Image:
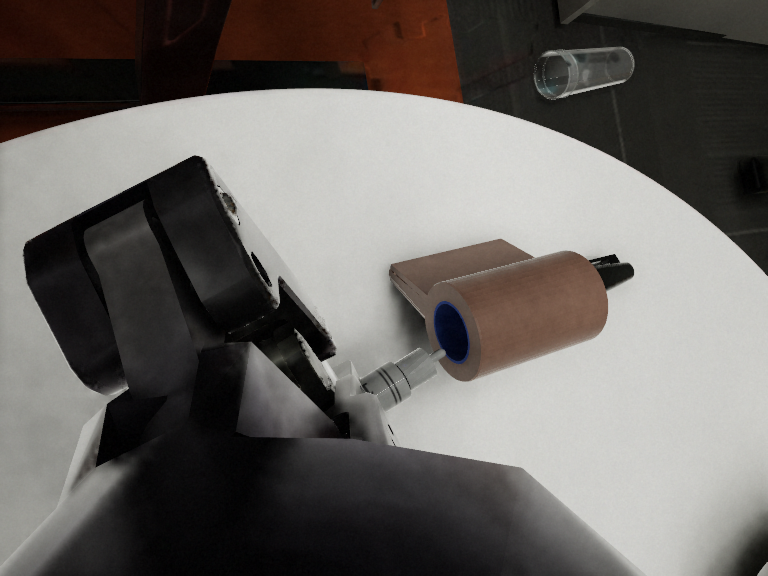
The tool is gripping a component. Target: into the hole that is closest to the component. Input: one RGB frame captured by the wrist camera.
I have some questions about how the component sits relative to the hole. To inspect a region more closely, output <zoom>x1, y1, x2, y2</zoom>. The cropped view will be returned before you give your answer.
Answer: <zoom>380, 240, 520, 380</zoom>
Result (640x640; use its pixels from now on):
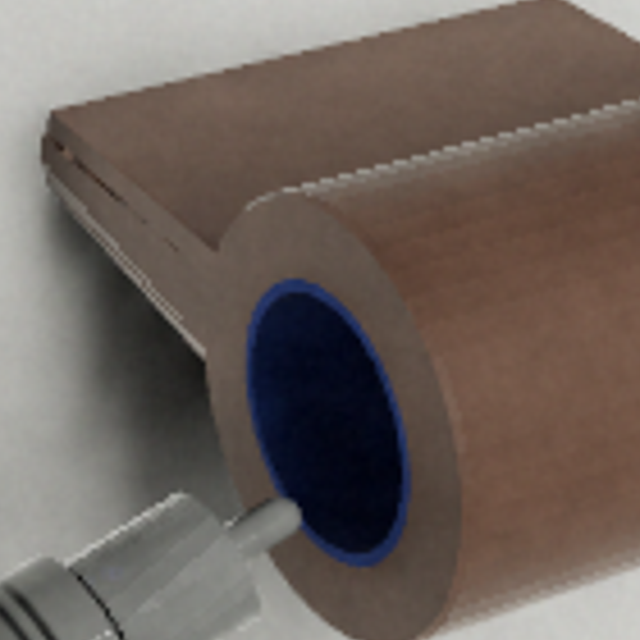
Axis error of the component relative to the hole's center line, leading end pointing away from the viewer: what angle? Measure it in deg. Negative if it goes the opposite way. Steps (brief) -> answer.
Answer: If it were straight, the component would be seen about 62° from end-on
It's seen about 71° from end-on
Its back end leans 71 - 62 = 9° away from the viewer, so its leading end points toward the viewer
So: -9
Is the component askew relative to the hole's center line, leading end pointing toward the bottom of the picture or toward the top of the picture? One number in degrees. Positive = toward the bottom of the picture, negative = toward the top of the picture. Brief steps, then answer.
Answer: Leading end at [297, 506]
10 mm back along its center line: [174, 583]
If it were straight, that would be at [167, 547]
The difference has a component of 36.6 px toward the bottom of the picture
At about 15.56 px/mm, that's 36.6 / 15.56 = 2.4 mm
Its back end leans asin(2.4 / 10) = 14° that way, so its leading end points toward the top of the picture
So: -14
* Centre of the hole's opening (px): [324, 423]
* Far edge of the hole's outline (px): [263, 443]
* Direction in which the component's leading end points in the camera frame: [0.83, -0.47, 0.30]
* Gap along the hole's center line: 3.9 mm
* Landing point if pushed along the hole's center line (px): [347, 490]
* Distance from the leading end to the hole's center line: 4.8 mm
